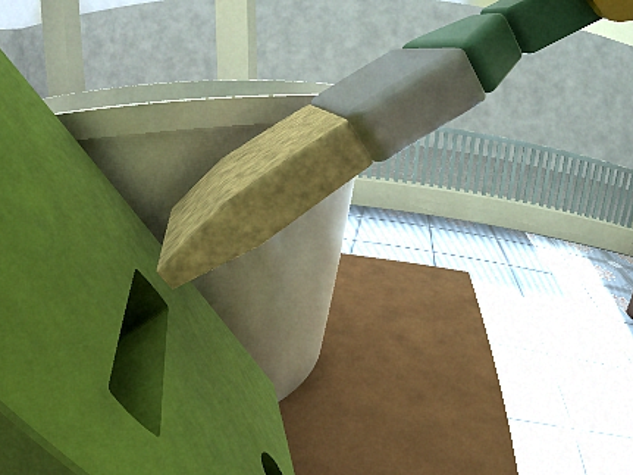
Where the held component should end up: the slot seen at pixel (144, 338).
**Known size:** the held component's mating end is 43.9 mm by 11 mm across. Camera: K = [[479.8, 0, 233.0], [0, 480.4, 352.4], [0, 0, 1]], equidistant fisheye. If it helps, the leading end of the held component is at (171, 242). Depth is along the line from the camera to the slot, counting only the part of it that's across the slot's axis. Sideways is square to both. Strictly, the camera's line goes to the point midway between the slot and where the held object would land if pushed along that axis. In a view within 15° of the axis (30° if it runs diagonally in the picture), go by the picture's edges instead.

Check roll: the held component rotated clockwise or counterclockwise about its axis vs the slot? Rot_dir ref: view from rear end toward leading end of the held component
Clockwise

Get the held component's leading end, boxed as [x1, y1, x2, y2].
[154, 207, 183, 292]

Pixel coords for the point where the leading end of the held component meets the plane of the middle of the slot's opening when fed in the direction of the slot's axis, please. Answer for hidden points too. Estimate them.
(141, 263)

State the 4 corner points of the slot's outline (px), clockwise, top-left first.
(135, 266), (168, 304), (159, 441), (106, 392)

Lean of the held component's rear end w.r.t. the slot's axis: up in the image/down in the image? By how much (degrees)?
1.9 deg up

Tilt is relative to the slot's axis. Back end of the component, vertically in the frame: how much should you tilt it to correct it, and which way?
1.9°, down

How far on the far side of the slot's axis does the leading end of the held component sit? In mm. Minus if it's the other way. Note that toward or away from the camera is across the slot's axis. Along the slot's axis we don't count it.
24.3

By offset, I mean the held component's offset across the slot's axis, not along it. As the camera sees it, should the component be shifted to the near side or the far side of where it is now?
the near side

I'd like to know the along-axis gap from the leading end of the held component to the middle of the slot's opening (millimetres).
8.8

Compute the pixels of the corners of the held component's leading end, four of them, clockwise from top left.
(171, 207), (183, 222), (172, 292), (154, 272)

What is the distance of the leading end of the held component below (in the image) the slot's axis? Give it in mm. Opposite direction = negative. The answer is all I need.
-13.5

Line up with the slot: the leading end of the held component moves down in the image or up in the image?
Down

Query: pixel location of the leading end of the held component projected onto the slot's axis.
(181, 314)

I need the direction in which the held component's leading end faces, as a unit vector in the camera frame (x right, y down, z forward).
[-0.81, 0.51, 0.30]

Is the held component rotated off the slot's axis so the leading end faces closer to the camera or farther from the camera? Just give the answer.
Farther

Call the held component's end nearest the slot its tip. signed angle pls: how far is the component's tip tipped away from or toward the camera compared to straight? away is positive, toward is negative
+2.0°
